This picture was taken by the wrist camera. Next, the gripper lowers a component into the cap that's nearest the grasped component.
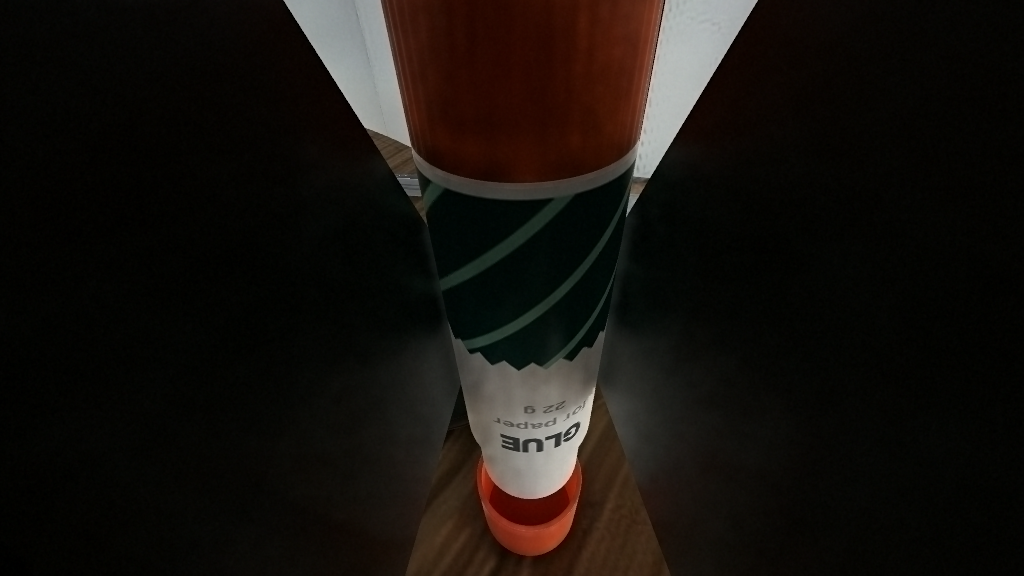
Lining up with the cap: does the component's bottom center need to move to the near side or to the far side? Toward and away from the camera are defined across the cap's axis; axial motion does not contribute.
Near side

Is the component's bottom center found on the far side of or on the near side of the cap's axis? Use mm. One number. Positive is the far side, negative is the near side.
+3.7

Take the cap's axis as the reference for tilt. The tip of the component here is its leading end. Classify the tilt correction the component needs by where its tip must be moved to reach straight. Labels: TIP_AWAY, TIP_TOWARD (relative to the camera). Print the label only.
TIP_AWAY

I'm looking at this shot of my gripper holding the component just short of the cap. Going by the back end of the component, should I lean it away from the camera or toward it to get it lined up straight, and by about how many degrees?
Toward the camera, 2°

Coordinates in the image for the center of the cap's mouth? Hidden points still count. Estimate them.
(528, 473)

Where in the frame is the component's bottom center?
(529, 449)

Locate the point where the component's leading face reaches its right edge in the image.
(576, 449)

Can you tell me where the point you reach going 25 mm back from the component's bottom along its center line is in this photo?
(528, 394)

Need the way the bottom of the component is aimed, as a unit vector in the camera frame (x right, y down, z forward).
[0.04, 0.73, 0.68]

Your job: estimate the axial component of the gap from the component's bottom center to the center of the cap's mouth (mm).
5.3

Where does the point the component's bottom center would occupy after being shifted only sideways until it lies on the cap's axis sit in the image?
(528, 464)

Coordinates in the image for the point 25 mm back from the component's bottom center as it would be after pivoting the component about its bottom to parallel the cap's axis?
(529, 398)

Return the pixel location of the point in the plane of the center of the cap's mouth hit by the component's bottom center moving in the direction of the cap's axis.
(529, 458)
